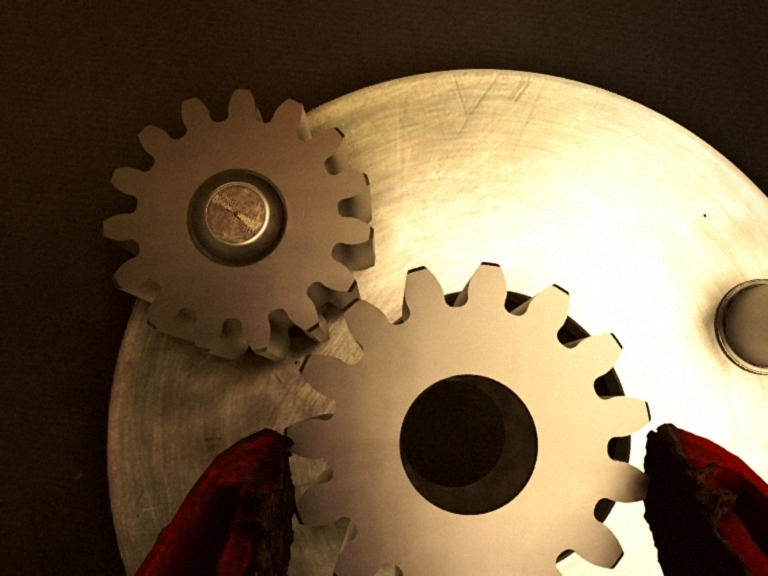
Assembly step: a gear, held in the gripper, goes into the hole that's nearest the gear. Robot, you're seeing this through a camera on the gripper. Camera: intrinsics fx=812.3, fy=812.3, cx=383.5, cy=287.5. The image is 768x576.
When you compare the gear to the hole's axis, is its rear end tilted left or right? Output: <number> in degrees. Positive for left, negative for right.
0
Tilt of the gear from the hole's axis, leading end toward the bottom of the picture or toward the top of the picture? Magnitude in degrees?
Up, 1°
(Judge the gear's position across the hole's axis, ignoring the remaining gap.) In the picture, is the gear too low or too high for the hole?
It's too high in the picture.
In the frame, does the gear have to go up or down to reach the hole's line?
It has to go down in the frame.
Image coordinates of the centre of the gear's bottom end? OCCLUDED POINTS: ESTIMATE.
[452, 433]
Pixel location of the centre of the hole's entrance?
[487, 430]
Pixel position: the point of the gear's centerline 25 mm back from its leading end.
[468, 443]
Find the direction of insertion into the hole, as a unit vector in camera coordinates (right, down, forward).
[0.00, 0.14, 0.99]
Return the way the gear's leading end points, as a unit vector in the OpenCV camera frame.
[0.01, 0.13, 0.99]
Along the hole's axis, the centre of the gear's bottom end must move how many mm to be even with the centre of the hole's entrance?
Can't tell exactly when looking along the axis: probably 22 to 38 mm. A look from the side would settle it.
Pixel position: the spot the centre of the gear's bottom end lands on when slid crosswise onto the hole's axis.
[512, 437]
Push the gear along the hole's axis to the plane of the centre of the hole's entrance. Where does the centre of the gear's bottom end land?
[439, 427]
